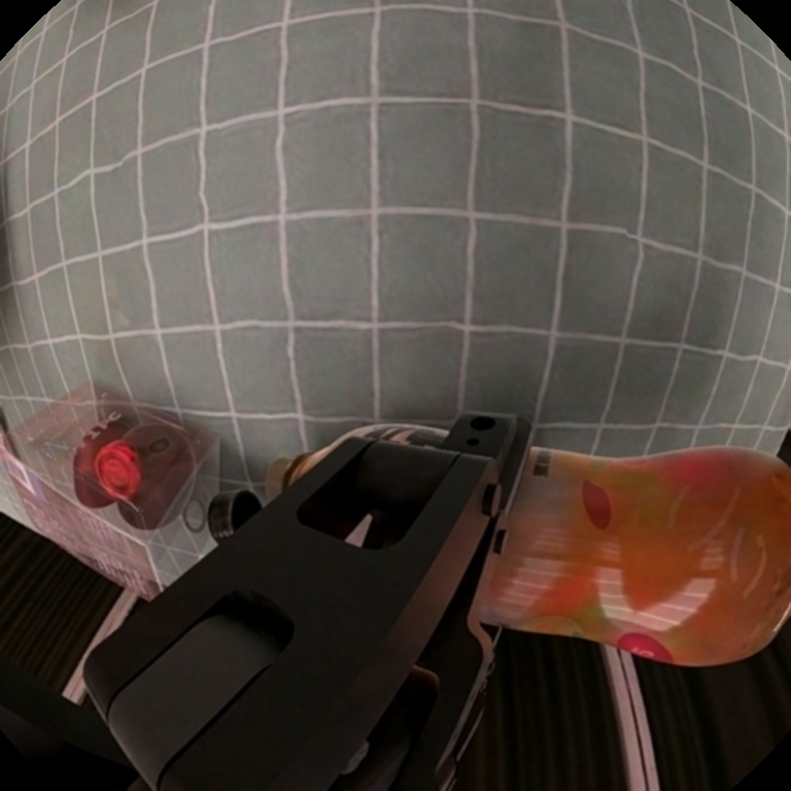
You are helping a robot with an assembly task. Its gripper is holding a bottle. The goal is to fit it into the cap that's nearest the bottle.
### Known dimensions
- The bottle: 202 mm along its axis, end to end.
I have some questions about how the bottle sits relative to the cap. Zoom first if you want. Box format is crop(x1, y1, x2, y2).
crop(160, 400, 340, 580)
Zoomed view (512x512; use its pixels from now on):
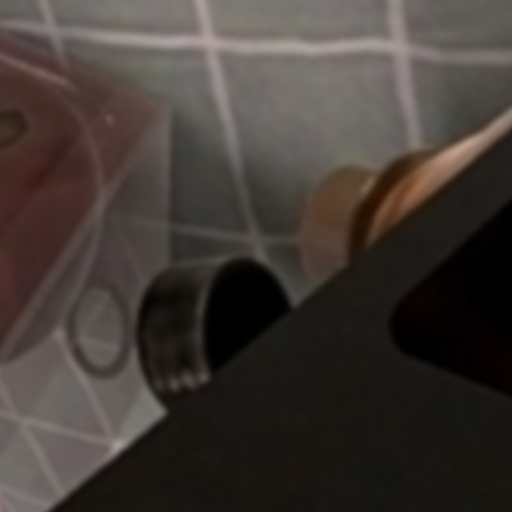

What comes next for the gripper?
Swing the bottle's back end 19 degrees toward the top of the picture and 15 degrees away from the viewer, pivoting on its leading end. Shift the bottle 17.2 mm toward the bottom of the picture and 12.5 mm away from the viewer. Then guide it straight in.

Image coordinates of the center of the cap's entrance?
(253, 339)

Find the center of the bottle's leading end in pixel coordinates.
(348, 228)

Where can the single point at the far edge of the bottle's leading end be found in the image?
(393, 230)

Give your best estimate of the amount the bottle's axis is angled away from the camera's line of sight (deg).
46 degrees

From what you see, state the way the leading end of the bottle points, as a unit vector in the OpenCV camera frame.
[-0.88, -0.06, 0.48]

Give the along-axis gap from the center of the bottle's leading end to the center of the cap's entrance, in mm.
32.2 mm

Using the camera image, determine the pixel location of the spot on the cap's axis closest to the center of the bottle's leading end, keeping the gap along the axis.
(401, 325)

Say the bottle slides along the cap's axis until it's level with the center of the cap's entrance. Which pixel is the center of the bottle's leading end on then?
(199, 249)
